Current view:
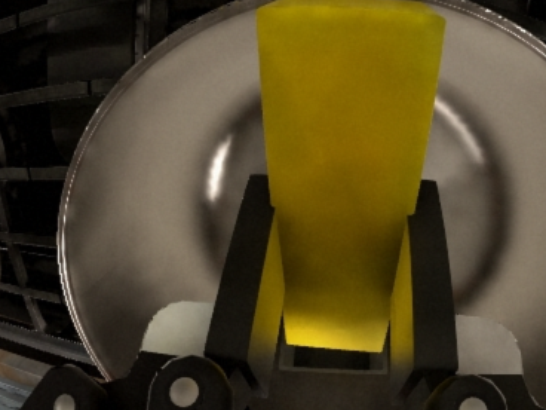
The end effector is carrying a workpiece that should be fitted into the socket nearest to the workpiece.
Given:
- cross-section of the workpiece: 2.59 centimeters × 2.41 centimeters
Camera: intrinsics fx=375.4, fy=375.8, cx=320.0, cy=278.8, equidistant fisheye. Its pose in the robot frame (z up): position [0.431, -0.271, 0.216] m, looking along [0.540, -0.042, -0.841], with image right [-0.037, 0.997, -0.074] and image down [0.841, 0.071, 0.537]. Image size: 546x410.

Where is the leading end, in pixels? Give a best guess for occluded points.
(337, 314)

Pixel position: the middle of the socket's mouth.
(334, 326)

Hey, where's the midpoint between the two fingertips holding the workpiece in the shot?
(342, 214)

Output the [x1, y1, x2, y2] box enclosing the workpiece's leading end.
[286, 279, 382, 353]

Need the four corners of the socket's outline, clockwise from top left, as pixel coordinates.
(291, 285), (381, 289), (383, 370), (283, 366)

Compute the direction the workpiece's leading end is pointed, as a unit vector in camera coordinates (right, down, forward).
[0.00, 0.68, 0.74]

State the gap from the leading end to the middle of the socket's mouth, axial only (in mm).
12.4 mm

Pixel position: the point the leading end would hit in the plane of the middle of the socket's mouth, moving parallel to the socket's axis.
(335, 331)

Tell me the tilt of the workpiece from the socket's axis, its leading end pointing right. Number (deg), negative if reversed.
1

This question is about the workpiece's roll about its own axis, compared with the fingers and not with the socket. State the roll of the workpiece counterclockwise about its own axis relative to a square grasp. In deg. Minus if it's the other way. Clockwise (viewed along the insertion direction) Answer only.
-1

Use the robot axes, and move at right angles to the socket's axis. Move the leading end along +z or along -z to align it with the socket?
-z

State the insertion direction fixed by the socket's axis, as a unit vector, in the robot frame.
[0.91, 0.00, -0.42]

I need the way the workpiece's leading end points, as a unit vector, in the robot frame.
[0.97, 0.01, -0.26]

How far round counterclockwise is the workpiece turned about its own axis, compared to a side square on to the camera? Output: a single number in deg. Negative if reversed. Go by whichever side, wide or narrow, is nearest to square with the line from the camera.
-2

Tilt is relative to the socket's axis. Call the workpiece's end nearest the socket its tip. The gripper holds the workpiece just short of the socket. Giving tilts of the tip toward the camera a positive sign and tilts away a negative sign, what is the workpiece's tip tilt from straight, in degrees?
+10°

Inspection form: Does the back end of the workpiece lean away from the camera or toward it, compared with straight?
The back end leans 10° away from the camera.

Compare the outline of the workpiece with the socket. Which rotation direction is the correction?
Counterclockwise

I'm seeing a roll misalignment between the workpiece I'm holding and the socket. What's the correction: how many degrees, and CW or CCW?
3° CCW

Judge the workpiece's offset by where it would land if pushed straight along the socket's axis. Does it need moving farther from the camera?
Yes.

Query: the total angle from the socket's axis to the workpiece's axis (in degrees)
10 degrees
